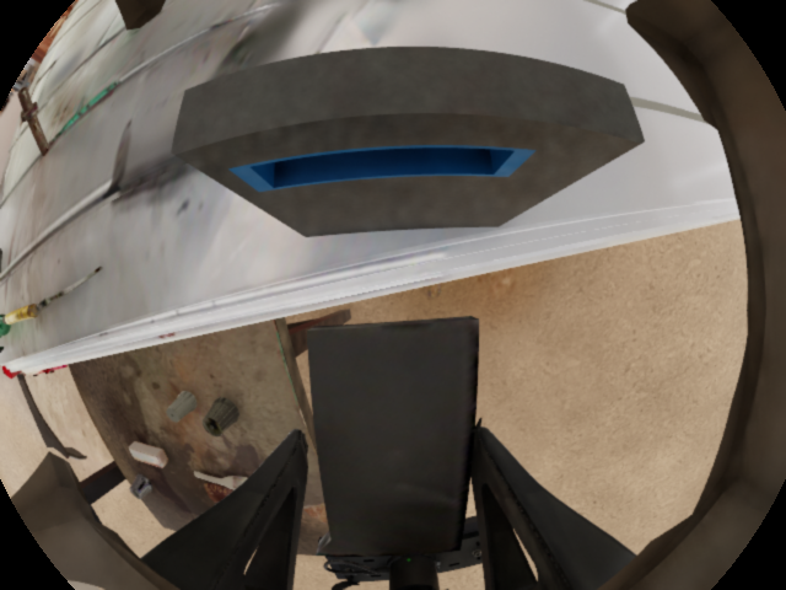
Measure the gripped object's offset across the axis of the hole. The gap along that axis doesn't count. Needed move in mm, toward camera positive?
28 mm
